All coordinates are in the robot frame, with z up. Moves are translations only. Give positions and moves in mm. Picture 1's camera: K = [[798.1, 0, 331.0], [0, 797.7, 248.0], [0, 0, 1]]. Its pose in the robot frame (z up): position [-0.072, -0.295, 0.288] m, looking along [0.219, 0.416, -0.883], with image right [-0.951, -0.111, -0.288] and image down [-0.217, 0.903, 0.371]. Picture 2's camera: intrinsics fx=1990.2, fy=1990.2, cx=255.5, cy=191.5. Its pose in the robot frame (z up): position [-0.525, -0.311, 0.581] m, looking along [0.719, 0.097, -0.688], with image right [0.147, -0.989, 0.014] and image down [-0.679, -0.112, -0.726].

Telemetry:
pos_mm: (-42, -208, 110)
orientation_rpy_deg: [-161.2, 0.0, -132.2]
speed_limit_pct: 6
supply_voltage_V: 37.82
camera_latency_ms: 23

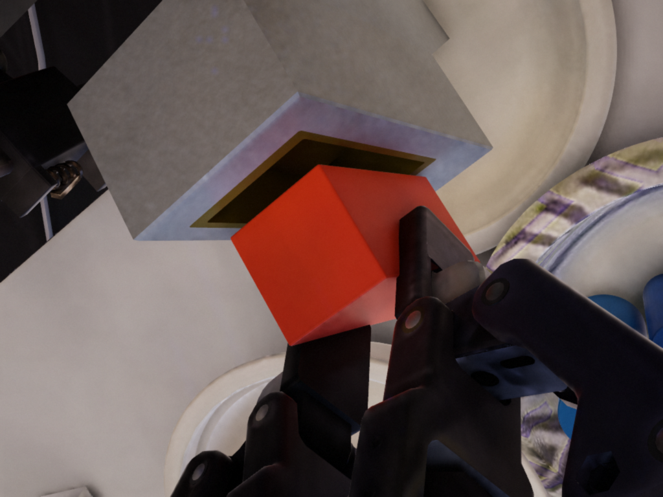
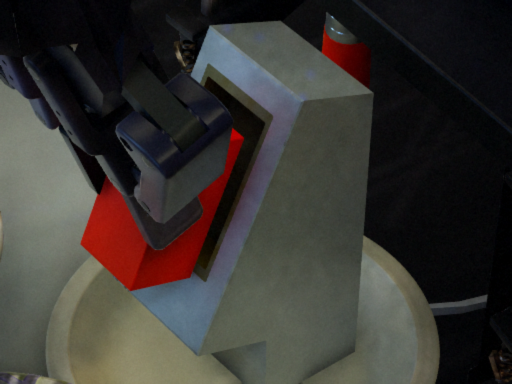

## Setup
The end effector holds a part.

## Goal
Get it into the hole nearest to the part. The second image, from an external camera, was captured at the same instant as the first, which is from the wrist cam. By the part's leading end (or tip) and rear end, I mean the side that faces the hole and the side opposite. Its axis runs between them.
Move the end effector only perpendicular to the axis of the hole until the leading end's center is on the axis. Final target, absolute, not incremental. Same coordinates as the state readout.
(-42, -212, 116)
